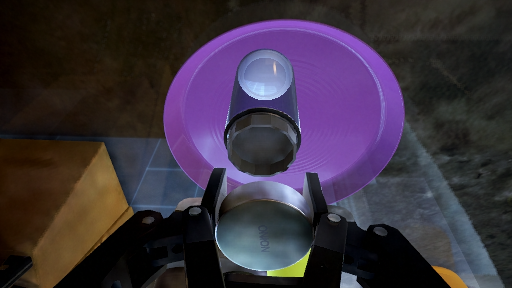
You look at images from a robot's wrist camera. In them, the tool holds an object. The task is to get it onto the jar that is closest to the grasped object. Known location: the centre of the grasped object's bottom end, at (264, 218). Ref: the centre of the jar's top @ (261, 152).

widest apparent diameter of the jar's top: 70 px
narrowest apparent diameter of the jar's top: 53 px
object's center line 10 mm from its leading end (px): (264, 233)
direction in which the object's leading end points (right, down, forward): [0.04, -0.48, 0.88]
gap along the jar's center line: 33.7 mm
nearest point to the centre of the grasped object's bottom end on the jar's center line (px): (259, 202)
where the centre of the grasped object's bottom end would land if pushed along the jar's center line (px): (266, 168)
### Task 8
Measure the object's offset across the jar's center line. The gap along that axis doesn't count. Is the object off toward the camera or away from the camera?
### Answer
away from the camera
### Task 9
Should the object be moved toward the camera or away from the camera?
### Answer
toward the camera
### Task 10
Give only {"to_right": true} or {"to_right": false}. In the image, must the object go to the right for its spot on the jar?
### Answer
{"to_right": false}
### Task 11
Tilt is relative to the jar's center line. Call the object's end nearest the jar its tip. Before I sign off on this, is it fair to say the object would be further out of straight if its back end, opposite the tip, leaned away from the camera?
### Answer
No
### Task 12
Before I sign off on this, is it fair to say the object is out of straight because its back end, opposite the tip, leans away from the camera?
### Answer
No
